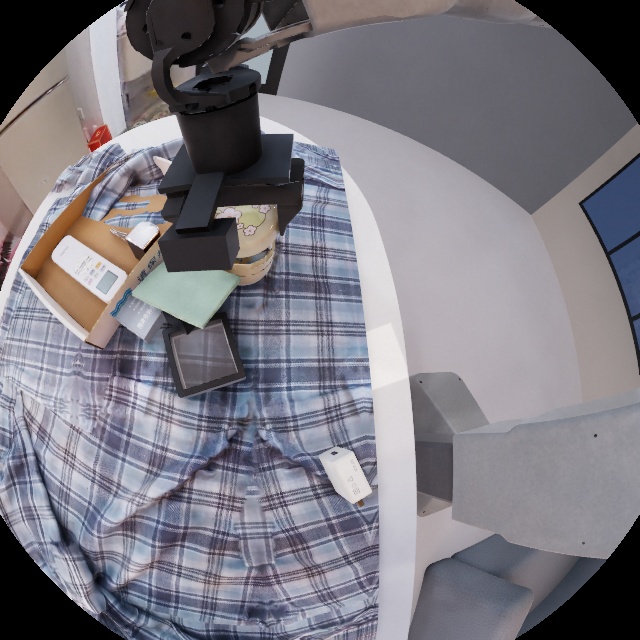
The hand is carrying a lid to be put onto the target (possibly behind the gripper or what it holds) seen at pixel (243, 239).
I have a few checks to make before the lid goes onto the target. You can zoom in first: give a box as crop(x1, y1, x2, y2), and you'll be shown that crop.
crop(170, 180, 300, 310)
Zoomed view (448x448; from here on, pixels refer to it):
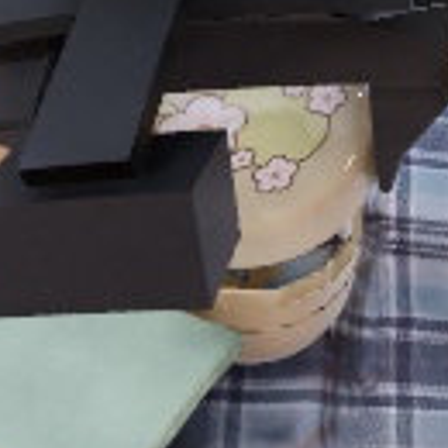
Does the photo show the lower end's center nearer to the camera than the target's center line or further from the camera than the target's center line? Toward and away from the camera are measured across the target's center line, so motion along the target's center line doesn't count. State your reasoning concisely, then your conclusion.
Lower end at (257, 162), target at (252, 203)
Gap along the axis ≈ 13.0 mm
Pushed straight on, it lands at (255, 188)
Its miss has a component of 15.3 px further from the camera
Scale that way ≈ 2.48 px/mm
Offset = 15.3 / 2.48 = 6.2 mm
=> further
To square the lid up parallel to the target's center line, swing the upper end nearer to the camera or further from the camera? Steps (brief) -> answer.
Lower end at (257, 162)
20 mm back along its center line: (244, 122)
If it were straight, that would be at (261, 118)
The difference has a component of 3.2 px nearer to the camera
At about 2.52 px/mm, that's 3.2 / 2.52 = 1.3 mm
Its upper end leans asin(1.3 / 20) = 4° that way, so its lower end points further from the camera
=> further
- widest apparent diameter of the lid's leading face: 244 px
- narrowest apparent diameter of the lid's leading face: 187 px
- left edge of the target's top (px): (144, 201)
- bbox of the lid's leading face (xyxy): [141, 71, 378, 267]
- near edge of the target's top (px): (247, 295)
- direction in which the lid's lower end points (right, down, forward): [-0.06, 0.27, 0.96]
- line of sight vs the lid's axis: 38°
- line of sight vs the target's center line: 37°
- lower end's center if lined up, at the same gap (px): (253, 177)
